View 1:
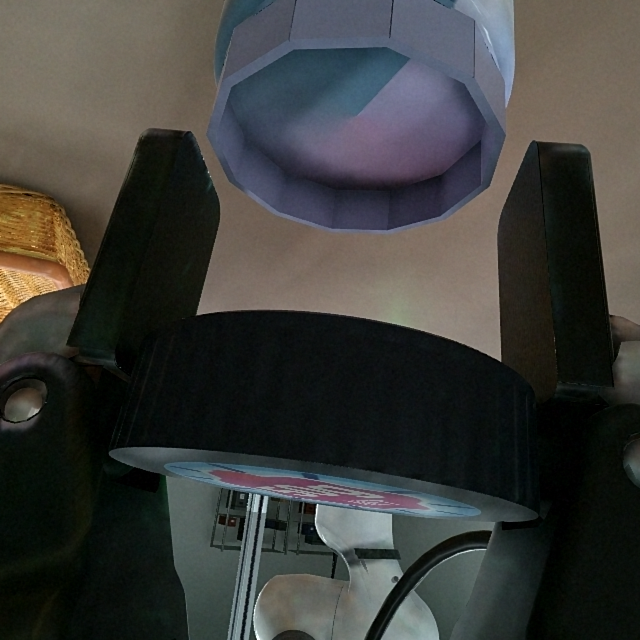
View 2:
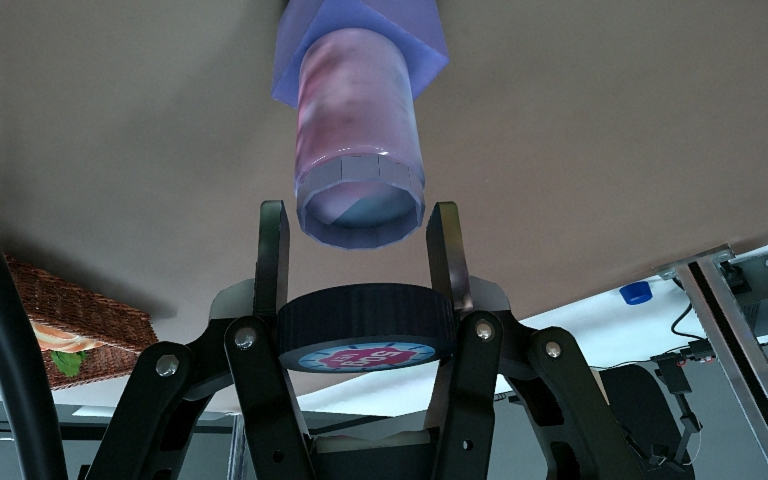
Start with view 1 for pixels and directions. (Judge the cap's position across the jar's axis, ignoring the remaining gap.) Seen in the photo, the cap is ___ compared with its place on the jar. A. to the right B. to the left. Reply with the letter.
A
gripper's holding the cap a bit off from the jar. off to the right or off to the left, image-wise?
to the right
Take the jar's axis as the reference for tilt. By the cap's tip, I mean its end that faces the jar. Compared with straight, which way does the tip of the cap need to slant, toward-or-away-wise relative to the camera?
Toward the camera
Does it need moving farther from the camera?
No.
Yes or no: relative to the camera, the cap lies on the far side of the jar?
Yes
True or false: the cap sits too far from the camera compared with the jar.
True
